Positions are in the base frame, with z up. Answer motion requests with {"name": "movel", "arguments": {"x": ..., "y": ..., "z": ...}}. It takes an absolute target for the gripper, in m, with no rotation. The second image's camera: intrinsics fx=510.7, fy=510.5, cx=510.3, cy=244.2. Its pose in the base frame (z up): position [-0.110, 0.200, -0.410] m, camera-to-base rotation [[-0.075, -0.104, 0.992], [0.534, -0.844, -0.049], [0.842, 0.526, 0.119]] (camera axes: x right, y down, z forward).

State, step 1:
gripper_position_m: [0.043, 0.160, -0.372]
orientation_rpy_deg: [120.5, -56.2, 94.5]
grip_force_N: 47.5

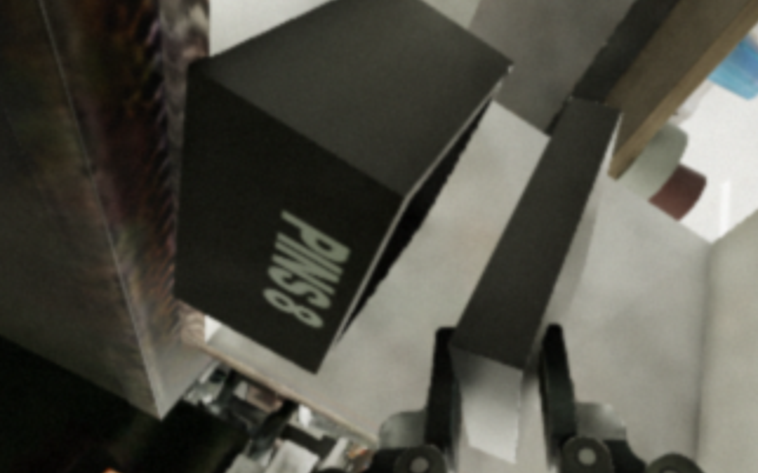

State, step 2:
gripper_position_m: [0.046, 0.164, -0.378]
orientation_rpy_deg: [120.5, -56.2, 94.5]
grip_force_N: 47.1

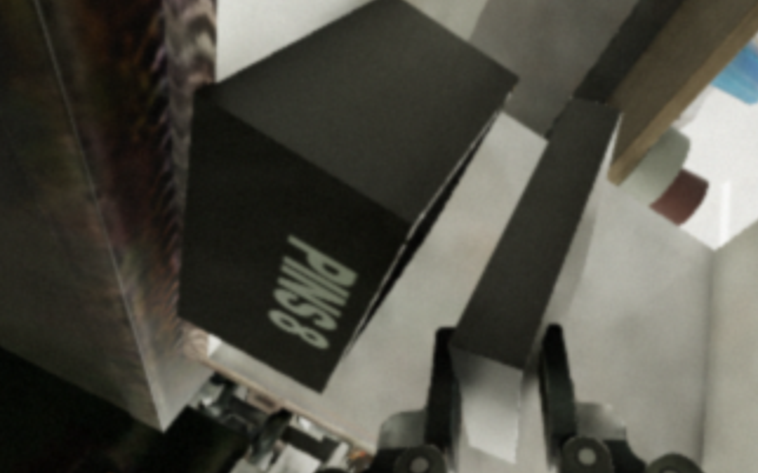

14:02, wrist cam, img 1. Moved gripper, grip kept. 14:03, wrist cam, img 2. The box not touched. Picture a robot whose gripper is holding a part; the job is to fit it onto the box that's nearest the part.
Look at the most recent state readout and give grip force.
47.1 N

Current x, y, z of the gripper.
[0.046, 0.164, -0.378]

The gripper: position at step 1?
[0.043, 0.160, -0.372]
